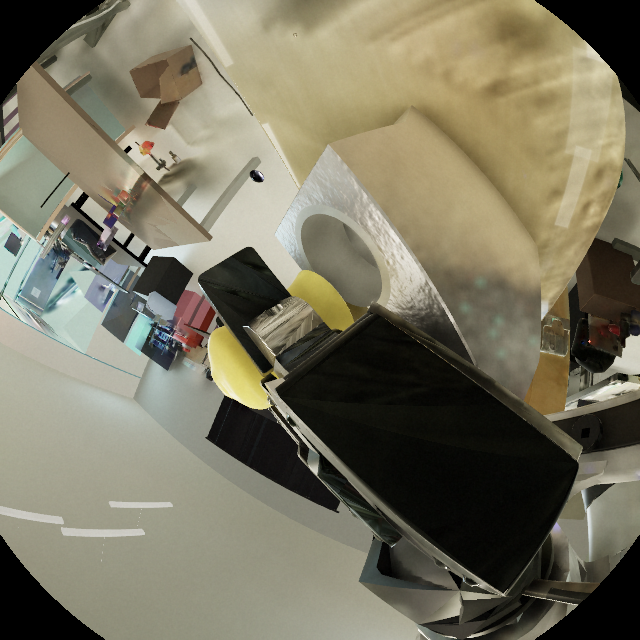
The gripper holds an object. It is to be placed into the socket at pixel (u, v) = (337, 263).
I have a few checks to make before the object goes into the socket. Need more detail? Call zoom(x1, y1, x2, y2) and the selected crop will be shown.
zoom(210, 160, 470, 420)
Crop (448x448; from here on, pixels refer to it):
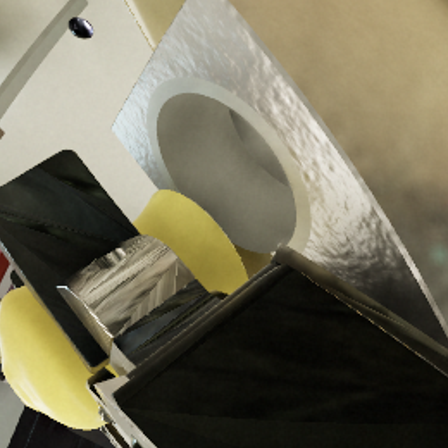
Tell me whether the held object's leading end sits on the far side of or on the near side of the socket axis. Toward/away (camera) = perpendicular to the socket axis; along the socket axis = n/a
Far side
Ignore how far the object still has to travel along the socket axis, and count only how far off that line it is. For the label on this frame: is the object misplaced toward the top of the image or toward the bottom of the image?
Bottom
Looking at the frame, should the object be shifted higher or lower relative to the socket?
Higher
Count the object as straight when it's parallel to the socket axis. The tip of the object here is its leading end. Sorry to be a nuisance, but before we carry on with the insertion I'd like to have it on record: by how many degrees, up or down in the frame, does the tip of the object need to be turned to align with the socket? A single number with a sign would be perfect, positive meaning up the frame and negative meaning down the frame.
+4°
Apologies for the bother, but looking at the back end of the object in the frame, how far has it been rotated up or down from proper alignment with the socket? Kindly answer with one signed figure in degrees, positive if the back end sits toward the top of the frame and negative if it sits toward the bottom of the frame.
+4°
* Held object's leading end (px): (198, 254)
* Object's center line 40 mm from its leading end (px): (51, 362)
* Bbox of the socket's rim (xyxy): [156, 92, 296, 253]
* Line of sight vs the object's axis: 66°
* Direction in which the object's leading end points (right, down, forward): [0.75, -0.55, 0.37]
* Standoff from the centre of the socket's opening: 4 mm
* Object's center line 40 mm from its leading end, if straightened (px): (60, 373)
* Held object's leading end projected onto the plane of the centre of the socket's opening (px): (211, 243)
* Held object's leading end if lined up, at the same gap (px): (204, 190)
